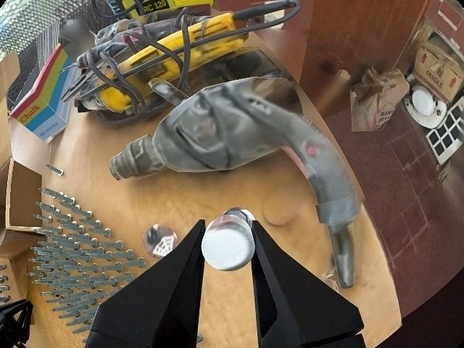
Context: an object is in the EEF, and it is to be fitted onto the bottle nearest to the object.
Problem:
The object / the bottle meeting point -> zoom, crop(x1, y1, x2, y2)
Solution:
crop(180, 180, 300, 300)
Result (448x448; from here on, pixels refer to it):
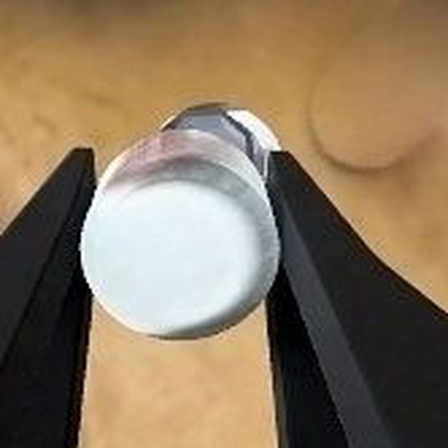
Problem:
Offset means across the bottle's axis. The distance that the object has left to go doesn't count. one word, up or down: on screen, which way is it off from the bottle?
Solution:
down
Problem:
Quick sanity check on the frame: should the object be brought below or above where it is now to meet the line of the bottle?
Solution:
Above
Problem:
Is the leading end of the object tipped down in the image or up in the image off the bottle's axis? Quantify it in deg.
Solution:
up, 20°
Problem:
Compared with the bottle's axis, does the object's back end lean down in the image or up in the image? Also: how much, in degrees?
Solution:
down, 20°
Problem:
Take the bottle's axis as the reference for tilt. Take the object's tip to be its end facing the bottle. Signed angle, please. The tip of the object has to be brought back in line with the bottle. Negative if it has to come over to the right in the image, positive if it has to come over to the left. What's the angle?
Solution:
-6°
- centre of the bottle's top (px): (204, 156)
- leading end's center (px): (181, 213)
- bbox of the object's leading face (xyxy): [94, 128, 268, 292]
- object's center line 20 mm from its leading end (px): (179, 257)
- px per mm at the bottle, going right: 4.8
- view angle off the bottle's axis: 9°
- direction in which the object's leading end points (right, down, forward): [0.00, 0.03, 1.00]
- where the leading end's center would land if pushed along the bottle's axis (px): (202, 222)
